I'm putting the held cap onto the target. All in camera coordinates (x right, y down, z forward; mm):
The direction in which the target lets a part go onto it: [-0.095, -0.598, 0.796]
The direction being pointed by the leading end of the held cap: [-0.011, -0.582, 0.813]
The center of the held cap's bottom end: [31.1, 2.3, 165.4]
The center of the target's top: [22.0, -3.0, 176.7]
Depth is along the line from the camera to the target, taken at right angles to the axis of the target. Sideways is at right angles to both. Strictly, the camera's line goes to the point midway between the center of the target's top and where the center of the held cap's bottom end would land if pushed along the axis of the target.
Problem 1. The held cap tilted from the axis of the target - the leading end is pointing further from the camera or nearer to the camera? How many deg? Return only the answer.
further, 2.9°

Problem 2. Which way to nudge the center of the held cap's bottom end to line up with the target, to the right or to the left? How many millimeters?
left, 8.3 mm

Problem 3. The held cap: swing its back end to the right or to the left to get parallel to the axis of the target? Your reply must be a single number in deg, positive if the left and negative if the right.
-4.0
